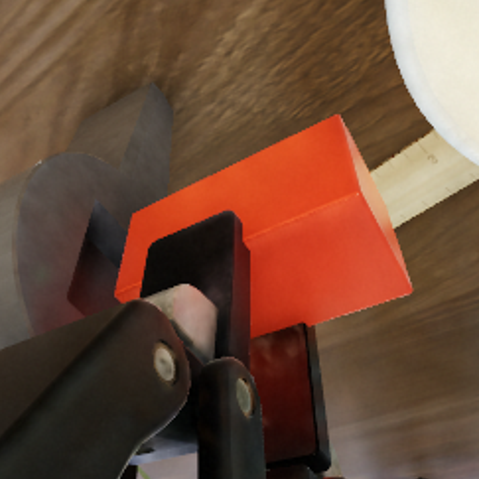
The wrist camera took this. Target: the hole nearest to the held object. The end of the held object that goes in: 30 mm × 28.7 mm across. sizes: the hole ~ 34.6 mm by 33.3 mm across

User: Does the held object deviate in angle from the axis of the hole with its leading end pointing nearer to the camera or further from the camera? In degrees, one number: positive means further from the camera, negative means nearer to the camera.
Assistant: -1
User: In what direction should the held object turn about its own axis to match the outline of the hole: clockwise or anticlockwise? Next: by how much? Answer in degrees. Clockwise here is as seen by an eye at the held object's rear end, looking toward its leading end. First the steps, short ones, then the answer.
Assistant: Across its leading end, its midline runs from (122, 250) to (186, 323)
Matched to the hole, that would run from (121, 251) to (186, 322)
So it's rolled about 1° clockwise
=> 1° anticlockwise
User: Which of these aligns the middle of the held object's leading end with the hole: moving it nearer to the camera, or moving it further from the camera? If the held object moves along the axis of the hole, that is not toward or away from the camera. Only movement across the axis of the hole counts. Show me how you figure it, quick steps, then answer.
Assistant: Leading end at (155, 288), hole at (125, 288)
Gap along the axis ≈ 4.6 mm
Pushed straight in, it lands at (141, 294)
Its miss has a component of 12.2 px further from the camera
Scale that way ≈ 2.06 px/mm
Offset = 12.2 / 2.06 = 5.9 mm
=> nearer
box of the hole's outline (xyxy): [65, 198, 170, 383]
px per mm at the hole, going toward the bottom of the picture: 4.1
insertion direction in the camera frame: [-0.82, 0.36, 0.43]
